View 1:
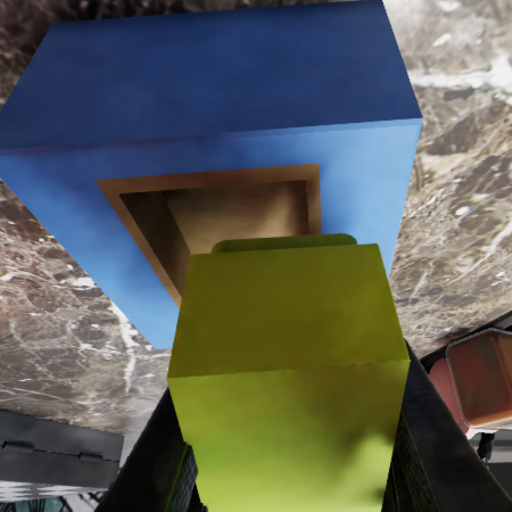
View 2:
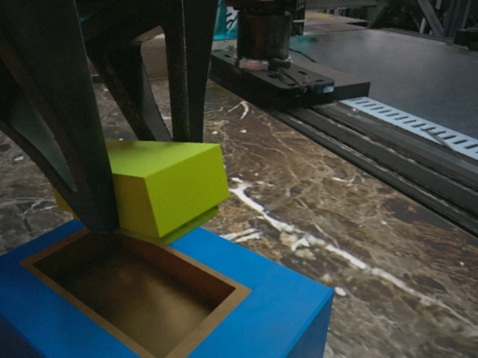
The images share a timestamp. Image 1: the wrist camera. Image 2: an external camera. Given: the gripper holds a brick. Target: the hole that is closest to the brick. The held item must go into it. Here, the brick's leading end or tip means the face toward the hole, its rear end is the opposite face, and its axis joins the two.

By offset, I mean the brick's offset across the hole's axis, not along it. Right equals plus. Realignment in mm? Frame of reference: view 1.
-11.4 mm
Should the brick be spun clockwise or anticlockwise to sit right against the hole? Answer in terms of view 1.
anticlockwise
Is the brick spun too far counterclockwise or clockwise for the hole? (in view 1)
Clockwise
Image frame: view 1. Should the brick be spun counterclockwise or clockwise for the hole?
Counterclockwise
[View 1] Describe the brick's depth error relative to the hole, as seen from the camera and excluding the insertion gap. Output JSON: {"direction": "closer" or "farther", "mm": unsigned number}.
{"direction": "closer", "mm": 6.3}
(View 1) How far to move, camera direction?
6.3 mm away from the camera.
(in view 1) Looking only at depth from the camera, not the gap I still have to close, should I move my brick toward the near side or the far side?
Toward the far side.
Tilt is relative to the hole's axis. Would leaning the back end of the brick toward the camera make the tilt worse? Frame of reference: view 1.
Yes
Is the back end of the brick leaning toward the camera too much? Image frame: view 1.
Yes
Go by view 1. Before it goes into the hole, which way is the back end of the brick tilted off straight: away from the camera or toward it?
The back end is tilted 15° toward the camera.
